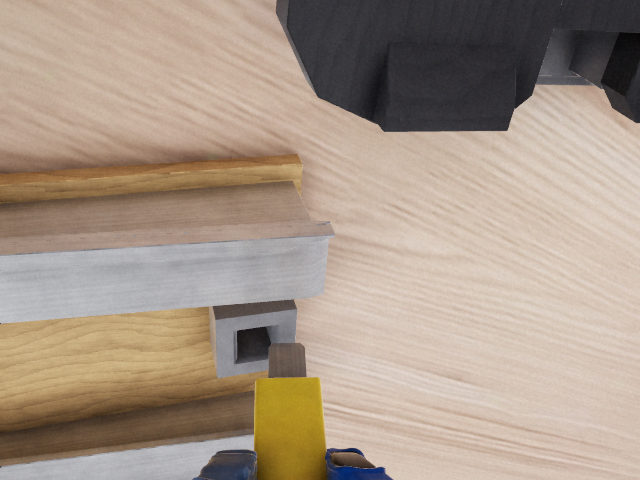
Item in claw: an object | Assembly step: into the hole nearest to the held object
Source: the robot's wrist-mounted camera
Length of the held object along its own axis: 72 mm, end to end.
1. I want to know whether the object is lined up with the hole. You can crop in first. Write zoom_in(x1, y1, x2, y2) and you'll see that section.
zoom_in(180, 250, 400, 470)
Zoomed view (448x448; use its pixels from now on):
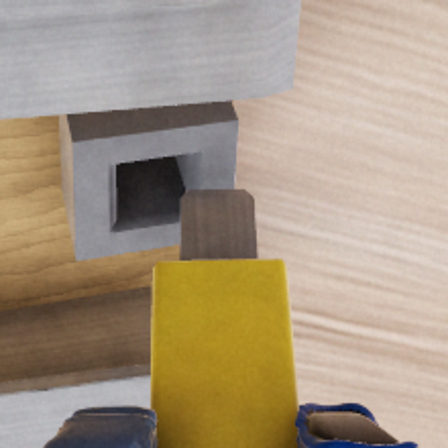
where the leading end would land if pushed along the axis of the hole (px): (203, 171)
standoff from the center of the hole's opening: 9.1 mm
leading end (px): (215, 209)
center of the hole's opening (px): (156, 192)
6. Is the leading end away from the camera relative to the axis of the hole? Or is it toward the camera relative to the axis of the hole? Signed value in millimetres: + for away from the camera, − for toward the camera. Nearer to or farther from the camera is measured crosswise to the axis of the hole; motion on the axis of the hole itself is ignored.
-1.3
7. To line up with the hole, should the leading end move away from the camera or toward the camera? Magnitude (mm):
1.3 mm away
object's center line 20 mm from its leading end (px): (219, 305)
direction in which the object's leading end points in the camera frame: [-0.07, -0.59, 0.80]
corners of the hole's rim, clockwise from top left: (111, 166), (200, 153), (198, 217), (112, 230)
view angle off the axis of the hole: 46°
